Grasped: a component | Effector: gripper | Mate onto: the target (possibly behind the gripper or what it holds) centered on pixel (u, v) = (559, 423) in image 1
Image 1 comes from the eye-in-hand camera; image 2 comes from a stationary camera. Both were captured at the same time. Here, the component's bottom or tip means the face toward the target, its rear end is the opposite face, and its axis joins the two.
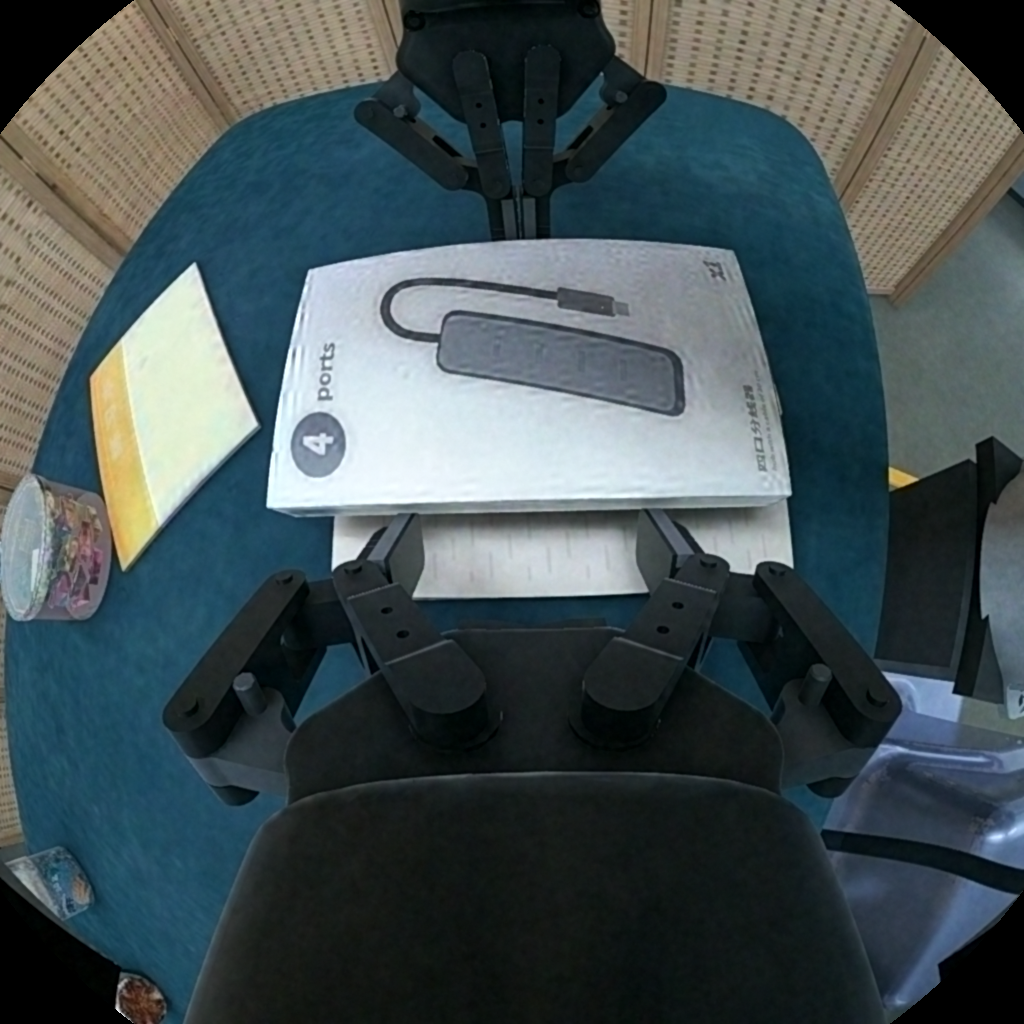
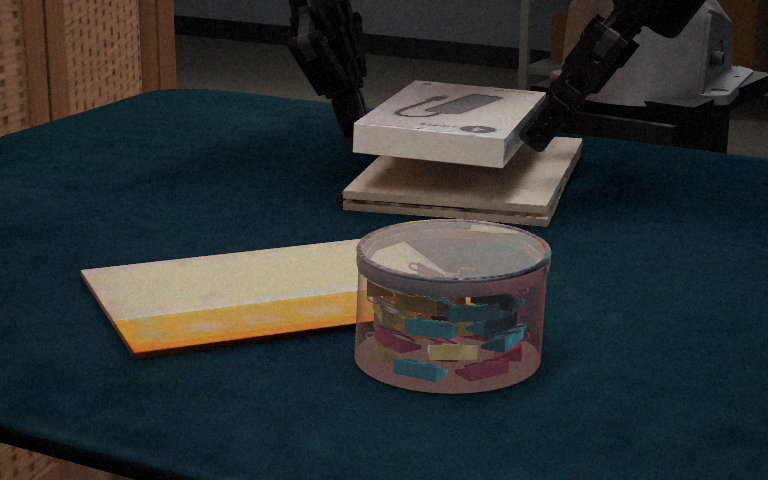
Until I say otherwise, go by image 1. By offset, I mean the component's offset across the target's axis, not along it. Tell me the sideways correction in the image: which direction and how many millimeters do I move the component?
Right, 11 mm

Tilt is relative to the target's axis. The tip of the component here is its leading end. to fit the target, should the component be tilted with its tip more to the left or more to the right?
right

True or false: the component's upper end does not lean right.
false

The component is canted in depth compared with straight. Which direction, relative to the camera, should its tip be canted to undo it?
Toward the camera

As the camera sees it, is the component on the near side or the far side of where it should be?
the far side

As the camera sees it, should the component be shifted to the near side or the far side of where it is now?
the near side

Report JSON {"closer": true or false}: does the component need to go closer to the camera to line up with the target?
{"closer": true}
